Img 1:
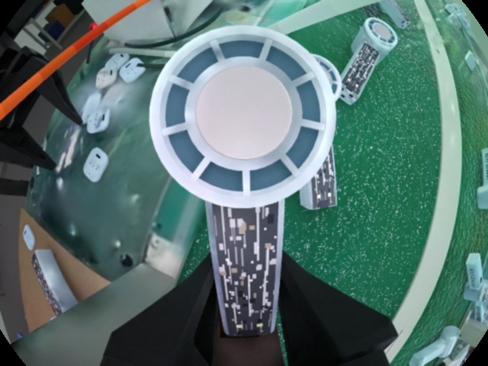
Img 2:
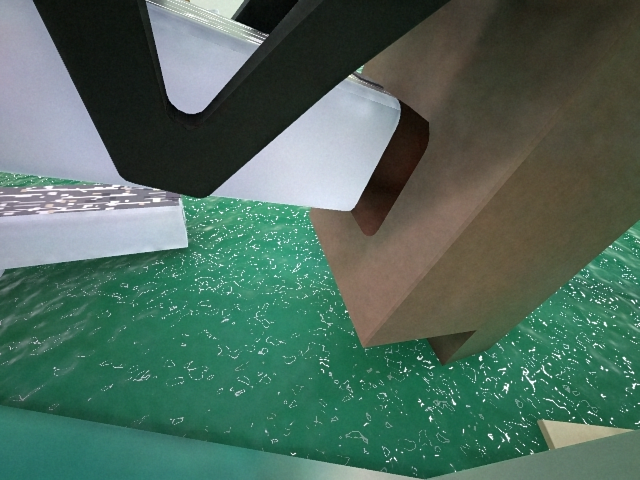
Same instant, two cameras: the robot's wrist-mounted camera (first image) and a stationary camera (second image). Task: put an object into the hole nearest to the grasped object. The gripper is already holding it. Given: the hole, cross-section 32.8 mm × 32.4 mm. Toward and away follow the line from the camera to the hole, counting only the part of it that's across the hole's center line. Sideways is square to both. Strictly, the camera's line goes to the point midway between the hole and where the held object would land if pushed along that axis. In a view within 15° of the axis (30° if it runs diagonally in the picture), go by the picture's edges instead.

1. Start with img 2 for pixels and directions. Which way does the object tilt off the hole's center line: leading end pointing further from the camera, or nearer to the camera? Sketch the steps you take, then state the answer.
If it were straight, the object would be seen about 61° from end-on
It's seen about 60° from end-on
Its rear end leans 61 - 60 = 1° nearer to the camera, so its leading end points further from the camera
Answer: Further
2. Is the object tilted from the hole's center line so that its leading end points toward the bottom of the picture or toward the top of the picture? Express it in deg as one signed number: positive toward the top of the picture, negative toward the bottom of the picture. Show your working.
Leading end at (350, 141)
50 mm back along its center line: (138, 85)
If it were straight, that would be at (139, 91)
The difference has a component of 5.2 px toward the top of the picture
At about 5.58 px/mm, that's 5.2 / 5.58 = 0.9 mm
Its rear end leans asin(0.9 / 50) = 1° that way, so its leading end points toward the bottom of the picture
Answer: -1
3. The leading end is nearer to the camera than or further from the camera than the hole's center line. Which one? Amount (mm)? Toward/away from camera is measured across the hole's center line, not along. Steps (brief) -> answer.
Img 2: leading end at (350, 141), hole at (370, 161)
Img 1: leading end at (248, 317), hole at (238, 319)
Let g be the gap along the axis, d the offset away from img 2's camera, and s the offset downward in img 2
s ≈ -4.1 mm
In img 2 it looks 6.8 mm out along the axis: 0.83 g + 0.55 d + 0.02 s = 6.8
In img 1 it looks 6.6 mm across the axis (right is positive): 0.95 d - 0.32 s = 6.6
Solving: g = 4.6 mm, d = 5.6 mm
Answer: Further, 5.6 mm
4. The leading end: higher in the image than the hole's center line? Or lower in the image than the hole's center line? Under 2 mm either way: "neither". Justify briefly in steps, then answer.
Leading end at (350, 141), hole at (370, 161)
Gap along the axis ≈ 4.5 mm
Pushed straight in, it lands at (364, 144)
Its miss has a component of 15.3 px toward the top of the picture
Scale that way ≈ 3.75 px/mm
Offset = 15.3 / 3.75 = 4.1 mm
Answer: Higher
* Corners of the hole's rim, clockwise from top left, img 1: (216, 302), (260, 302), (265, 336), (212, 337)
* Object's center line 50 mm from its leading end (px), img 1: (246, 259)
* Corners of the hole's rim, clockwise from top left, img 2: (371, 81), (440, 126), (369, 244), (332, 180)
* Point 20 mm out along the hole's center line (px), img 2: (303, 147)
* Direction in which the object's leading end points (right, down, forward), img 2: [0.89, 0.05, 0.46]
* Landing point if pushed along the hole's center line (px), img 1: (248, 321)
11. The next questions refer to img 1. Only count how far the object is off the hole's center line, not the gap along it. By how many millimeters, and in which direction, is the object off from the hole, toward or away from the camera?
1.8 mm toward the camera
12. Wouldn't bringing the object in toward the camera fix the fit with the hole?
No
